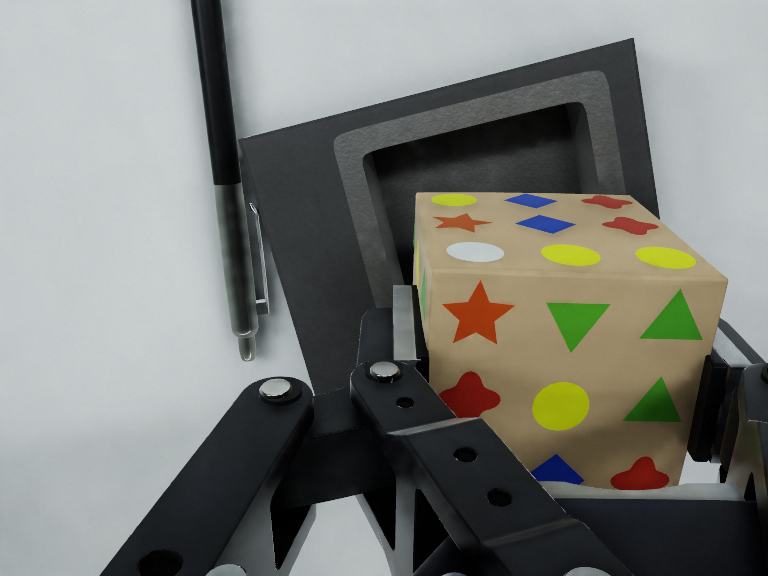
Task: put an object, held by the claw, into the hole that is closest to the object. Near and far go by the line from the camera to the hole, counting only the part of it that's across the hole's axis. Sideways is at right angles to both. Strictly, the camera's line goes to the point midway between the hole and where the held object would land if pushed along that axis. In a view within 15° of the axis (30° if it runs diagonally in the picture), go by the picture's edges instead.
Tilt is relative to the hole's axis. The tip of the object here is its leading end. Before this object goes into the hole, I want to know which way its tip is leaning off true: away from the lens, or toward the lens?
Toward the lens
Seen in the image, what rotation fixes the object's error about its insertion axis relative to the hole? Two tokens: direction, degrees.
anticlockwise 15
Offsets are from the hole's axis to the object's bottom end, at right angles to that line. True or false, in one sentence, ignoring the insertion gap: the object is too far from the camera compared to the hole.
True, it is too far from the camera.
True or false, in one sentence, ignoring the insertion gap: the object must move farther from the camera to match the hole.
False, it must not move farther from the camera.
